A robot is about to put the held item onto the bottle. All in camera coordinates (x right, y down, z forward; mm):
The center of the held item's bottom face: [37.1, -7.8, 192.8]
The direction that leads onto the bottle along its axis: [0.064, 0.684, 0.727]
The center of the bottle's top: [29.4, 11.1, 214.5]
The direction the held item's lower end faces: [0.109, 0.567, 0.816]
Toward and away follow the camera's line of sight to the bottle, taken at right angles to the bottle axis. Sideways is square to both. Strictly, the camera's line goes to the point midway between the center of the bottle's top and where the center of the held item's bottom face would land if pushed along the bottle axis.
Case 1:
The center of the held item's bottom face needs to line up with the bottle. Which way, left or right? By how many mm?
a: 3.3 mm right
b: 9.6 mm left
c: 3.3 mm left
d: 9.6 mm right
b
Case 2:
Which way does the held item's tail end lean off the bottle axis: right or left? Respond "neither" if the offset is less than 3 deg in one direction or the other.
neither
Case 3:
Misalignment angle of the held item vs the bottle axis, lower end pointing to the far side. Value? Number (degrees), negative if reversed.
9
